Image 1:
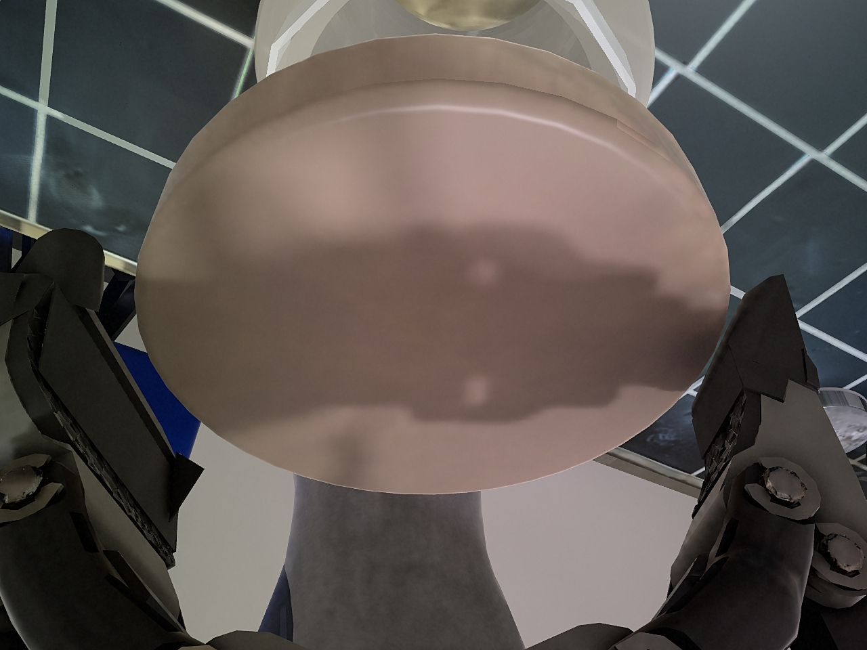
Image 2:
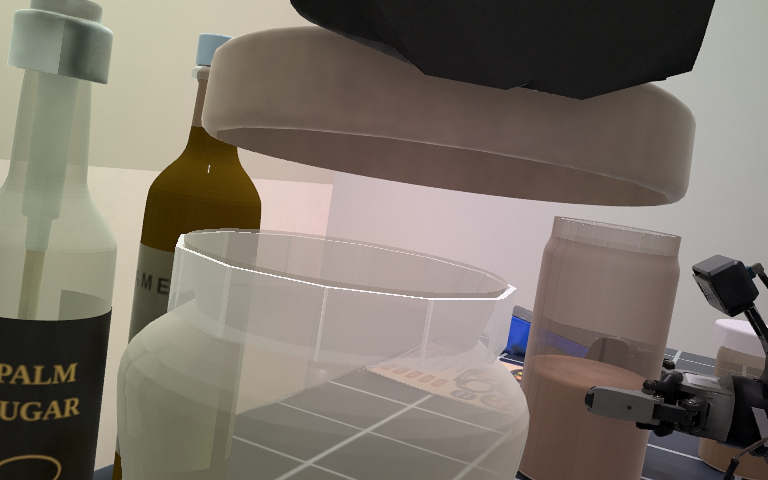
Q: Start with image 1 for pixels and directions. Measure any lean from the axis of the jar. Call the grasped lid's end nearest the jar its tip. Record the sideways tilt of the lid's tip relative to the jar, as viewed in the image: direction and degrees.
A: Left, 5.2°
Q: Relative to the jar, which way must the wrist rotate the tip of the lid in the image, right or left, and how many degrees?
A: Right, 5.2 degrees
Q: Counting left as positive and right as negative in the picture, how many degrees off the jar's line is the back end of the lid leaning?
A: -5.2°
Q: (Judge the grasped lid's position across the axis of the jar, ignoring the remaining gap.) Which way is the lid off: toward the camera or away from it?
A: Away from the camera, 17.4 mm.
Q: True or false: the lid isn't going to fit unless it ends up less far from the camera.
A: True
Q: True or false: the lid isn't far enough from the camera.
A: False
